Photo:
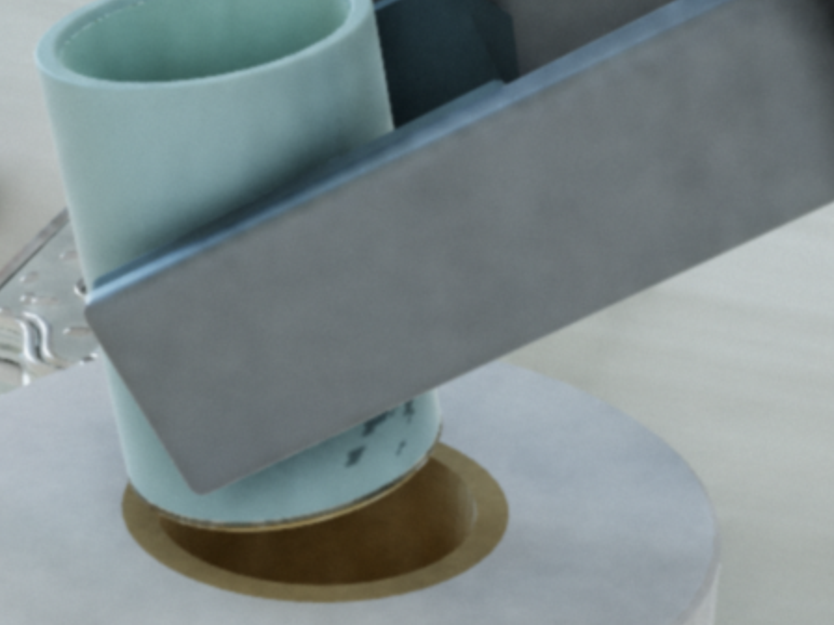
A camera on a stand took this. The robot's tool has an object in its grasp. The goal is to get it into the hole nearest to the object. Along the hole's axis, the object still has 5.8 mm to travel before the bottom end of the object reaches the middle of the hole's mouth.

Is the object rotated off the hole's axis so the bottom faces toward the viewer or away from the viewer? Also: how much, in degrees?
1 degree away

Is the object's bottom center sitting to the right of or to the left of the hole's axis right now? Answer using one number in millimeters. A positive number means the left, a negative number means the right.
3.2

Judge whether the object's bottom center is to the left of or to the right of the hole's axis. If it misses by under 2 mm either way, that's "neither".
Left

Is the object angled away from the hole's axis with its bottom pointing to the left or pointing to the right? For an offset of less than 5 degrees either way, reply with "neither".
Right

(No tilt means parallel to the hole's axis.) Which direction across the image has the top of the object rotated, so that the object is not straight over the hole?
Left
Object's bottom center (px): [287, 455]
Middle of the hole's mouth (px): [317, 504]
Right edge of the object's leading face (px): [444, 432]
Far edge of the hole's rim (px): [319, 431]
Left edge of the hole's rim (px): [154, 500]
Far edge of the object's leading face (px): [290, 382]
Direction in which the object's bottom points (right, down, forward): [0.10, 0.88, 0.46]
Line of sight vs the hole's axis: 61 degrees
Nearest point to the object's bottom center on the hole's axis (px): [319, 455]
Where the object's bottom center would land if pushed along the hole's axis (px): [286, 503]
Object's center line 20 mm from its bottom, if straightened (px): [293, 278]
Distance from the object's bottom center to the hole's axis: 3.2 mm
